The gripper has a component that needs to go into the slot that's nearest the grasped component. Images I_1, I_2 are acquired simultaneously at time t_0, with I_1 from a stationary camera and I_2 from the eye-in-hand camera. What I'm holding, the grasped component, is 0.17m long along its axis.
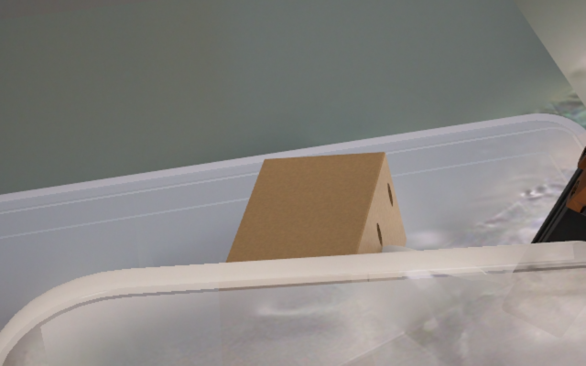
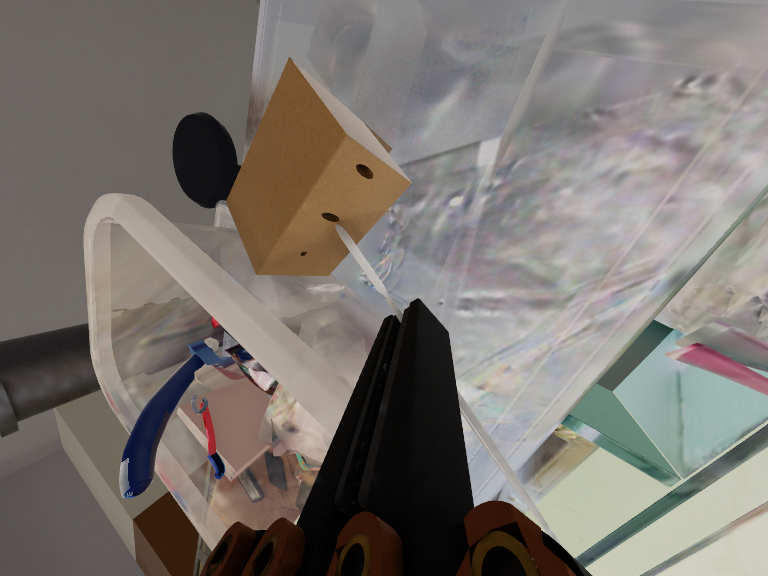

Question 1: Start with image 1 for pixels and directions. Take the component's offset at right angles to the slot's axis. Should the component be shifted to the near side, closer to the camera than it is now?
Yes

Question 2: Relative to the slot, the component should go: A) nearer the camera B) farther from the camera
A

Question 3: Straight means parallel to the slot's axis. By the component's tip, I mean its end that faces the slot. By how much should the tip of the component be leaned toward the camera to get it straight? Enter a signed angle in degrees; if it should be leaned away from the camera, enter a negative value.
-6°

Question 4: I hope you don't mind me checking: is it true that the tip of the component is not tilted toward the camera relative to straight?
No

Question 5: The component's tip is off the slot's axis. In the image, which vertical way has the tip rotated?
Up

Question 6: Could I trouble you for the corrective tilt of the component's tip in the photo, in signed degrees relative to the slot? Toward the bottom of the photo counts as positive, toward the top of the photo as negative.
+16°
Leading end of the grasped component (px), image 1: (382, 249)
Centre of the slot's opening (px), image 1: (379, 234)
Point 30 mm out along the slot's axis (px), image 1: (468, 230)
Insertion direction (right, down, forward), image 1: [-0.95, 0.05, 0.31]
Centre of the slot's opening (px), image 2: (330, 217)
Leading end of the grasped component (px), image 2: (337, 224)
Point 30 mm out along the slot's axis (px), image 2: (368, 279)
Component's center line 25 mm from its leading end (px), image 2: (371, 275)
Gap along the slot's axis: 0 mm
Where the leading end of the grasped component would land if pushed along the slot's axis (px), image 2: (336, 224)
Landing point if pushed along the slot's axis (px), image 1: (381, 250)
